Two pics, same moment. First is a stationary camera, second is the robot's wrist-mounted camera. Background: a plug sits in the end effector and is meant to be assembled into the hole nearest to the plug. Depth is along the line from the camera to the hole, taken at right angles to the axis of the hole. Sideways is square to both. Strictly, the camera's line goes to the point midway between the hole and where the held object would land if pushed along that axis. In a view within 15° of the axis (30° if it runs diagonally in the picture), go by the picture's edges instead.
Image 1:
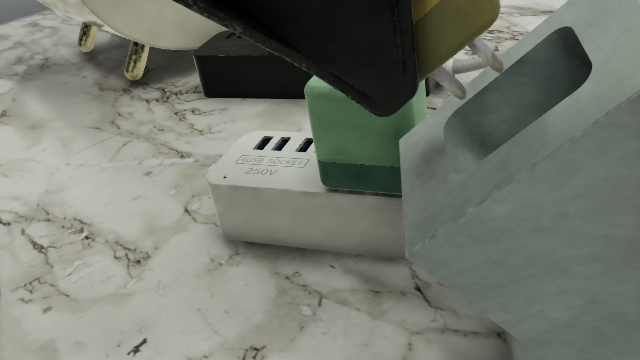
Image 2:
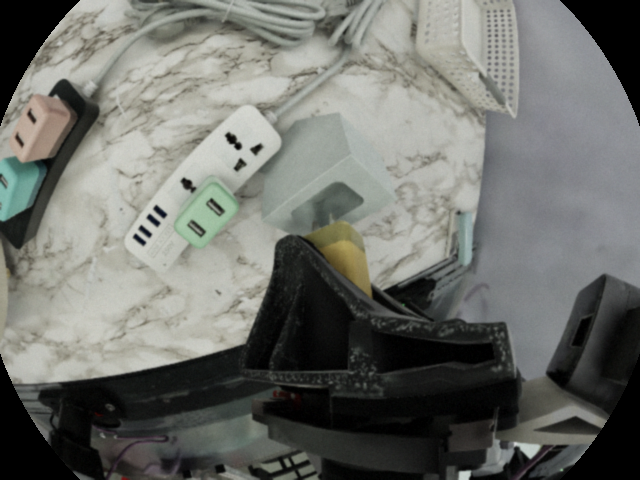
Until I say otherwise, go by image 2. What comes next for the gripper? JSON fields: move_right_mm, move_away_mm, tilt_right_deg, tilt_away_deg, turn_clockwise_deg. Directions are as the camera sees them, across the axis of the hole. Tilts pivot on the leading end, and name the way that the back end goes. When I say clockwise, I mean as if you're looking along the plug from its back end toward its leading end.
{"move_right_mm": 2.9, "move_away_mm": 0.7, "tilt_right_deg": 1, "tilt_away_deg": 1, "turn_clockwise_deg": -8}

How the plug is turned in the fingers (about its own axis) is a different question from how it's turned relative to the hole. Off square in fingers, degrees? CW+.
+8°

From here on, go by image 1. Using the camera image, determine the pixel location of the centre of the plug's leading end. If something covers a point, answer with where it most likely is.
[482, 82]

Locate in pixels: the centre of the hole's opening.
[509, 100]

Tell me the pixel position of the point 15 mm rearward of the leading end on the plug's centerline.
[444, 46]

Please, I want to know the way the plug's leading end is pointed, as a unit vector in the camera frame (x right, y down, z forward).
[0.76, 0.56, 0.34]

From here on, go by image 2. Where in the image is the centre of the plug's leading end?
[323, 217]

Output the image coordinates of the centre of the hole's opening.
[326, 207]

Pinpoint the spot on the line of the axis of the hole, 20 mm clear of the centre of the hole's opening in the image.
[329, 233]

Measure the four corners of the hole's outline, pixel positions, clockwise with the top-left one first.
[287, 214], [338, 178], [367, 201], [317, 230]

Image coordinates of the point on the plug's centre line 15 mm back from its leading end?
[325, 237]

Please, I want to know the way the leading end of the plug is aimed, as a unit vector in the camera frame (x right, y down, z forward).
[-0.05, -0.85, 0.52]

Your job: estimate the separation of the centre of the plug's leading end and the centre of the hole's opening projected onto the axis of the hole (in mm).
8 mm

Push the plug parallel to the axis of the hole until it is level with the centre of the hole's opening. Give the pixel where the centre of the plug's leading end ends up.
[322, 207]

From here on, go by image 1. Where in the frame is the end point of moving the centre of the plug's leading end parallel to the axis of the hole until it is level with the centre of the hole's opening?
[502, 100]
